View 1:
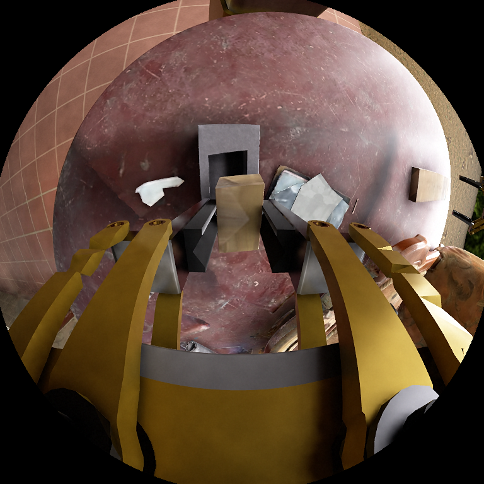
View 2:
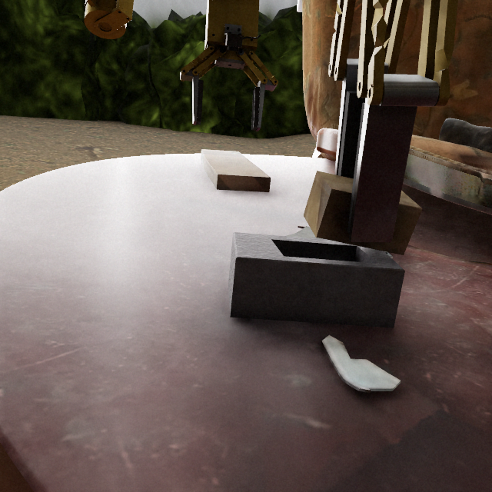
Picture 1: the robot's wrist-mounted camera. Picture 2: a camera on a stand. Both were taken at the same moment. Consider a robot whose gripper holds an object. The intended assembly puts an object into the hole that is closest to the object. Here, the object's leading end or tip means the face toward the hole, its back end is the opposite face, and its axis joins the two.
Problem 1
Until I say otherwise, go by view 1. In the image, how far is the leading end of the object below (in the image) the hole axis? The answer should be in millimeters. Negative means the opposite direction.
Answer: 17
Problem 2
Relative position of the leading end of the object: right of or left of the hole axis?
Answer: Right
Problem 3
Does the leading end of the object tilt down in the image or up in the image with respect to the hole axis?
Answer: Up
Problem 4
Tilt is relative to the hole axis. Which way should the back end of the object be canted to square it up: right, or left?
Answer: It should be canted right.
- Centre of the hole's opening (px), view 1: (228, 183)
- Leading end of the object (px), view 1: (239, 205)
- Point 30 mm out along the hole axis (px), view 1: (233, 190)
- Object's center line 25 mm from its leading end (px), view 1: (239, 219)
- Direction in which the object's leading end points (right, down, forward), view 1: [-0.02, -0.58, 0.81]
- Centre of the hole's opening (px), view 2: (322, 250)
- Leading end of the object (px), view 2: (351, 234)
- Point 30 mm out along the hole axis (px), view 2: (330, 198)
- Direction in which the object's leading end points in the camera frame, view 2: [-0.23, 0.88, 0.42]
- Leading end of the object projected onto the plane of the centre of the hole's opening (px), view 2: (349, 249)
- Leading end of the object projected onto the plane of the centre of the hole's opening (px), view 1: (237, 202)
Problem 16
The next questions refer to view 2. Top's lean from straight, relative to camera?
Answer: 7° toward the camera.
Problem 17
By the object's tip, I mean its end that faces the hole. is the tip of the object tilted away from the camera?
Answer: yes
